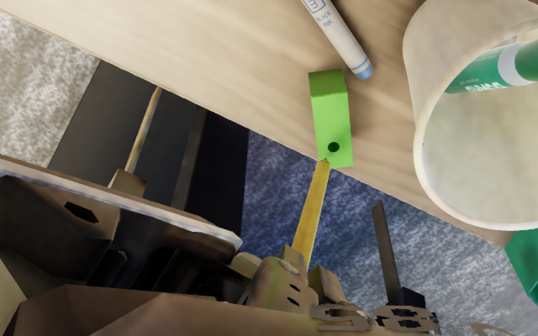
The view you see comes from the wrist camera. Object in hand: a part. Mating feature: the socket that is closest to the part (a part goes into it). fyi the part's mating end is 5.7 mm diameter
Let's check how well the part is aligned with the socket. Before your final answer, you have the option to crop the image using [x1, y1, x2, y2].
[270, 120, 370, 220]
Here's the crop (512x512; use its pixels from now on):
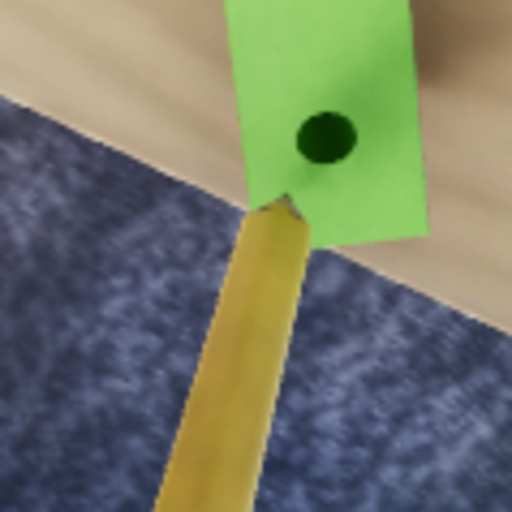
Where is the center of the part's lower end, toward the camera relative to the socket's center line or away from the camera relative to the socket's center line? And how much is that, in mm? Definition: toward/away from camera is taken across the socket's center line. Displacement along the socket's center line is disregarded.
Away, 5.6 mm
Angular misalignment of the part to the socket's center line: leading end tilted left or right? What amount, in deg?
Right, 6 deg
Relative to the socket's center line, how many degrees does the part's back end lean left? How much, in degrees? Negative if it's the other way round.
6
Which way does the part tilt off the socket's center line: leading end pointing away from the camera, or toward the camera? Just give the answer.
Away
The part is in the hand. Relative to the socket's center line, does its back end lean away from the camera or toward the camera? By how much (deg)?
Toward, 17 deg
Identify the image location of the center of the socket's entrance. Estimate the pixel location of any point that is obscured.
[326, 138]
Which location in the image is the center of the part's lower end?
[286, 195]
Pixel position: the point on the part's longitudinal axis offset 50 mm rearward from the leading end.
[246, 349]
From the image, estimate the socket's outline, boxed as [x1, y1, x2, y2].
[295, 111, 357, 164]
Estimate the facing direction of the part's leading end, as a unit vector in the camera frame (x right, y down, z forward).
[0.16, -0.29, 0.94]
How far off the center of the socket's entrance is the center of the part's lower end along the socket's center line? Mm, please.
0.9 mm
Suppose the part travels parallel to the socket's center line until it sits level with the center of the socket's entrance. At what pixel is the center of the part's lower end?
[286, 191]
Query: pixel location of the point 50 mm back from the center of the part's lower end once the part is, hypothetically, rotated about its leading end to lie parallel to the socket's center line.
[326, 484]
